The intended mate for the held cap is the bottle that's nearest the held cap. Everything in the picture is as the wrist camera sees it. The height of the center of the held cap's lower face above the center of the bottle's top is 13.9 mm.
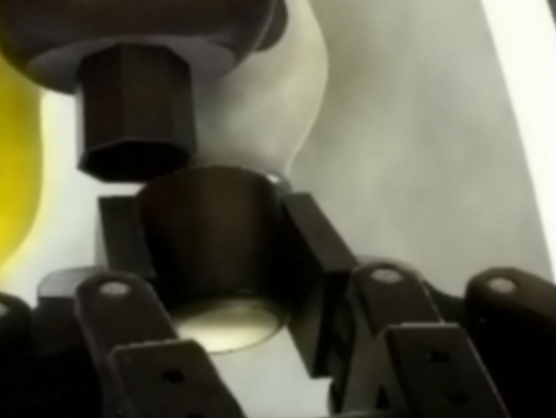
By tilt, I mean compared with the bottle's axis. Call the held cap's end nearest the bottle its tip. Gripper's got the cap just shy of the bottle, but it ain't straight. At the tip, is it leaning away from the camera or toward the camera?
Away
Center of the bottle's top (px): (136, 162)
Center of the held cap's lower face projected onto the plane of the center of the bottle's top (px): (198, 148)
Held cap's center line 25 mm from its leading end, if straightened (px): (211, 331)
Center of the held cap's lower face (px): (203, 210)
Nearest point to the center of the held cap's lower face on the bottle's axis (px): (139, 223)

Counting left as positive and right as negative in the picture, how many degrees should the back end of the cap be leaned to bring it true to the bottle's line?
1.9°

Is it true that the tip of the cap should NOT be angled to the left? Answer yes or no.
yes
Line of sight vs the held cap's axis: 57.6 degrees
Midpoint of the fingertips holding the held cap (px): (201, 240)

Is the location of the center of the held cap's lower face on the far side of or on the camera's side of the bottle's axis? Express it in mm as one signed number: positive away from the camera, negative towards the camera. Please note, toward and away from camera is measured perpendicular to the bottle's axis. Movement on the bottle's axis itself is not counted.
-5

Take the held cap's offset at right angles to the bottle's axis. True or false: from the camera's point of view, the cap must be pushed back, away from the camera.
True
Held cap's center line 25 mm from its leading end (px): (216, 321)
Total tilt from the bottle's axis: 12.9 degrees
